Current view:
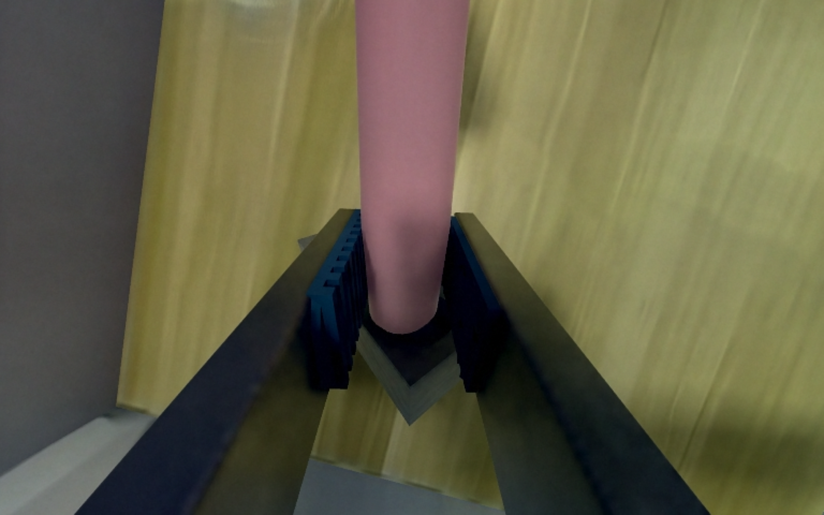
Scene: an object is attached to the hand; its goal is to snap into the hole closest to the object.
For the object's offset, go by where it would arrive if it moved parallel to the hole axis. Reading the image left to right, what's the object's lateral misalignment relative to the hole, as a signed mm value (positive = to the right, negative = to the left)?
-5.9 mm
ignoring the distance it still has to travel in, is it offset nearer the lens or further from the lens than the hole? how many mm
nearer the lens, 1.8 mm
